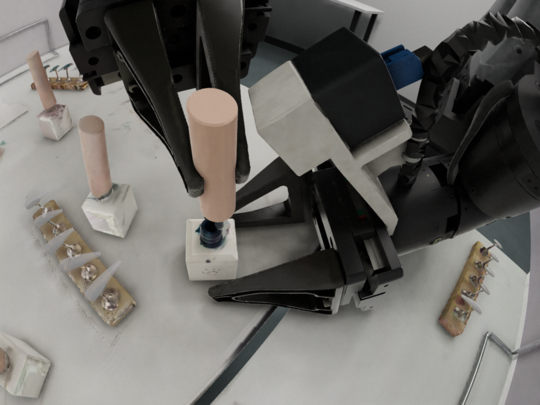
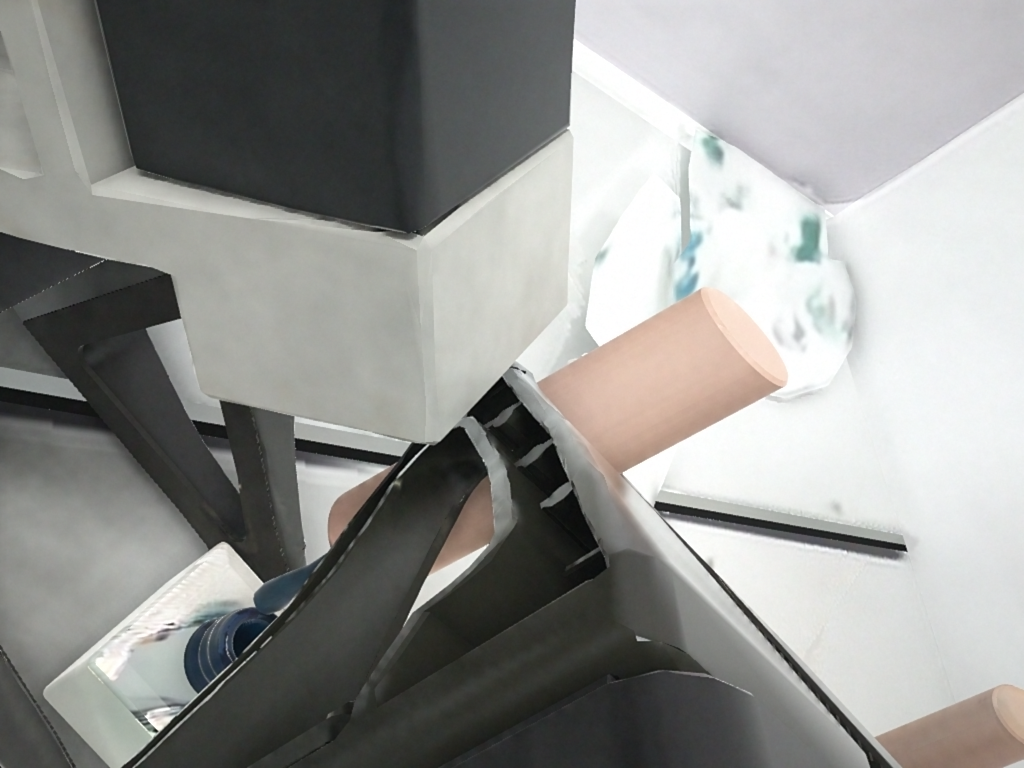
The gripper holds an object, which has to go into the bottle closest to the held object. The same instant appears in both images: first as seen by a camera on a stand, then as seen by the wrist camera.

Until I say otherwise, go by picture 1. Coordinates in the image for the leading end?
(219,226)
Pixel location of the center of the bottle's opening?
(211,225)
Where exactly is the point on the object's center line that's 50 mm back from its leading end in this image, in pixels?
(215,176)
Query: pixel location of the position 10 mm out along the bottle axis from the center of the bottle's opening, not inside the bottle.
(211,214)
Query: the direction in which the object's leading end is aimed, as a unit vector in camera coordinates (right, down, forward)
[-0.14, 0.44, 0.89]
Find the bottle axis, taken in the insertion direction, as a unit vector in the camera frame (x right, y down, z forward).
[-0.18, 0.63, 0.76]
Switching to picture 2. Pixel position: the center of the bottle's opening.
(258,642)
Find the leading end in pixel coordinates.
(261,603)
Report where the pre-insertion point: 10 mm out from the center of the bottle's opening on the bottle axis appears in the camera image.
(287,627)
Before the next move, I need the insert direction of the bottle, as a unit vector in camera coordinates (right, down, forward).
[-0.61, 0.41, 0.67]
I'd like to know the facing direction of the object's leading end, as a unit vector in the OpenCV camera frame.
[-0.74, 0.45, 0.49]
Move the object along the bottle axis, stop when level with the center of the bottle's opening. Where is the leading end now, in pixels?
(252,608)
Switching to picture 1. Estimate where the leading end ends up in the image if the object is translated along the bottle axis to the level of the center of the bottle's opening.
(219,230)
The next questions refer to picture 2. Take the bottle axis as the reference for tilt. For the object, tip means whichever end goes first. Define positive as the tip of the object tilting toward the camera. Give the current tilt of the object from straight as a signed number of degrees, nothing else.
13
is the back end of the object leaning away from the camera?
yes
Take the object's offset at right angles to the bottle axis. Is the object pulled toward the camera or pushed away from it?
pushed
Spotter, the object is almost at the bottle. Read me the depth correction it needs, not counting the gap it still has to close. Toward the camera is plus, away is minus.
+1.6 mm
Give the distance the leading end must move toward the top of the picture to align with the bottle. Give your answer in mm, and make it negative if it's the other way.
-5.1
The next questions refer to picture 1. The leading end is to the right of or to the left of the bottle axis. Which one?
right
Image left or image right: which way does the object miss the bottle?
Image right
